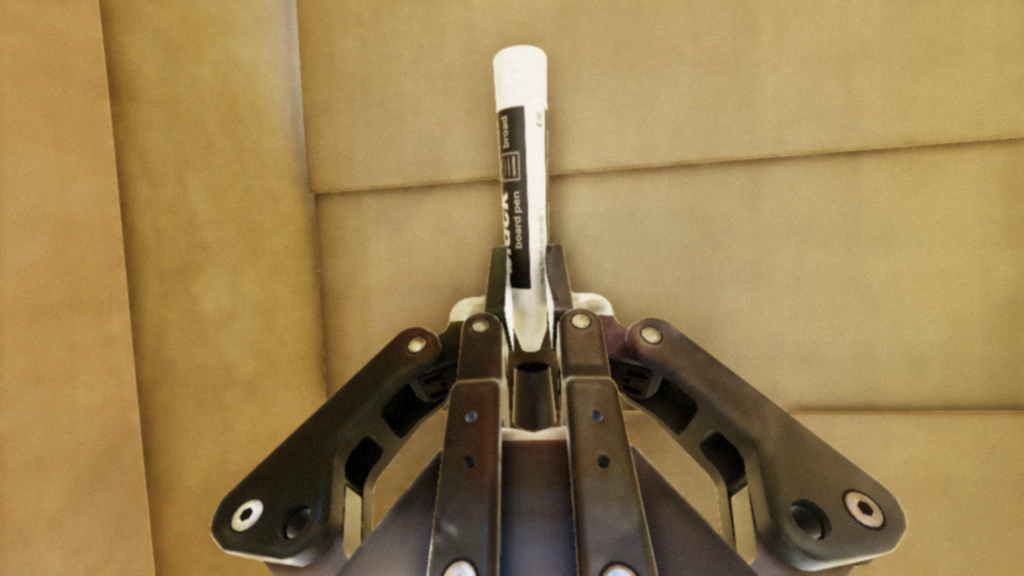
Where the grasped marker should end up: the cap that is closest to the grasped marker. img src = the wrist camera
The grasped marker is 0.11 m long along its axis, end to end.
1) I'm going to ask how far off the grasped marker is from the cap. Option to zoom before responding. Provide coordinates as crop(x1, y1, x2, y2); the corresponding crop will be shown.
crop(470, 250, 640, 420)
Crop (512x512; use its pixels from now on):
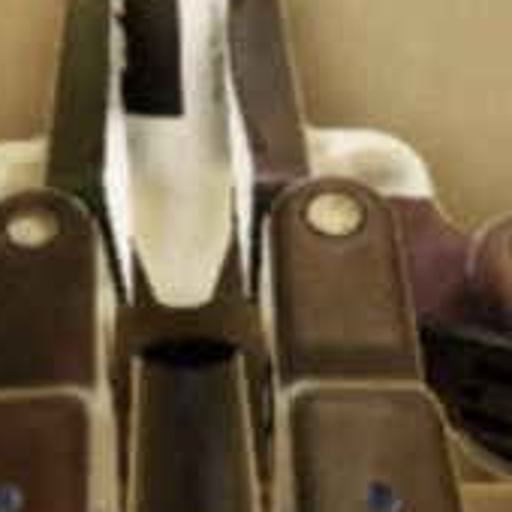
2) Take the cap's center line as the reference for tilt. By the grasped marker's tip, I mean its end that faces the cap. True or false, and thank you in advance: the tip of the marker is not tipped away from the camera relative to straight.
False
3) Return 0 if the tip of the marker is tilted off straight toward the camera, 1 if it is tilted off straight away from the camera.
1
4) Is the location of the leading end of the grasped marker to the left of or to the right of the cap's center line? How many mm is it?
Left, 0.2 mm
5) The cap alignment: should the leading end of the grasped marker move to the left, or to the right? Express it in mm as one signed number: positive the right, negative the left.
+0.2
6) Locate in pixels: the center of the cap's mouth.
[187, 354]
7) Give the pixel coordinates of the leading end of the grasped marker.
[183, 294]
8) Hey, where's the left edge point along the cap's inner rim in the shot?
[135, 355]
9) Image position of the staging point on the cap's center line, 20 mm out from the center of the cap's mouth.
[181, 212]
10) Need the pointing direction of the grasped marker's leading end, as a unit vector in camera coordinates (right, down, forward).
[0.05, 0.97, 0.25]
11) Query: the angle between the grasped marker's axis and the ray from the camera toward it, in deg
65°
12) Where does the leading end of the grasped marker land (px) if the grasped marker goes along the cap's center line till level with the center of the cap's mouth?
[185, 347]
